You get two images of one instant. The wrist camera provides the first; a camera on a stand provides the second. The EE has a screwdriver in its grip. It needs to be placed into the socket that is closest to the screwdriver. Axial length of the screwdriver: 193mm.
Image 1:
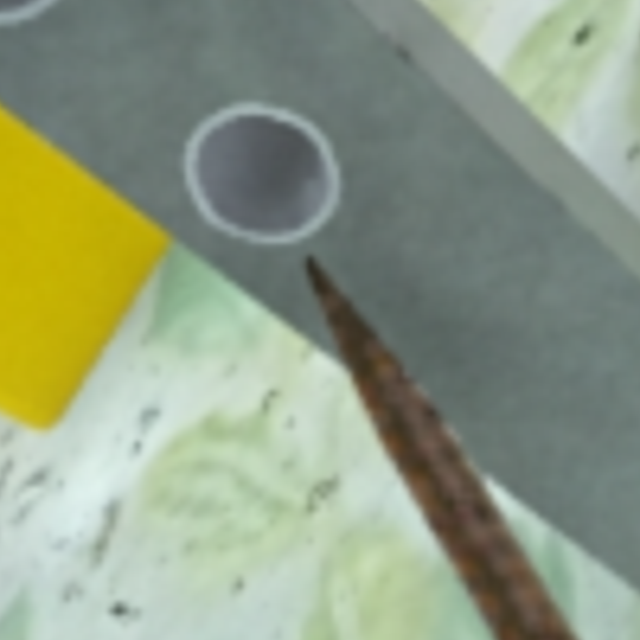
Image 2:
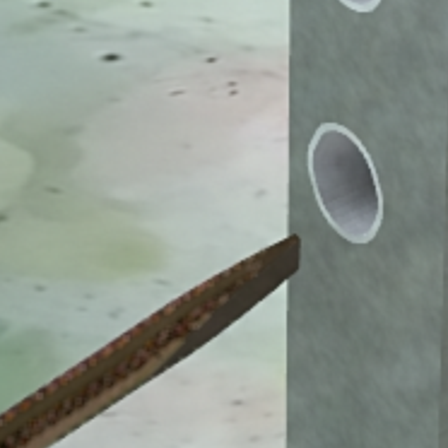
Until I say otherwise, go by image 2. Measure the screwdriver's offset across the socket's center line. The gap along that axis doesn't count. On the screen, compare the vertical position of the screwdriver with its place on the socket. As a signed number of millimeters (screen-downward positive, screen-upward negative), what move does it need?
-4 mm

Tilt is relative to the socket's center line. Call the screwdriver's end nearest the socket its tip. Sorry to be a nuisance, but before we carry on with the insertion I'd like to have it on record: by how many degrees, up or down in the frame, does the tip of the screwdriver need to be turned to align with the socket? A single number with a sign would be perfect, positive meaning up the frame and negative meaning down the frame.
-8.9°

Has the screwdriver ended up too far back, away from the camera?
Yes

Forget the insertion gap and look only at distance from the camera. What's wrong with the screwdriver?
Too far from the camera.

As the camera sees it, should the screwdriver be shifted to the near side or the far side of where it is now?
the near side

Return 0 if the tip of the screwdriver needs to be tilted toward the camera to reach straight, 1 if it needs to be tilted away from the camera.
1
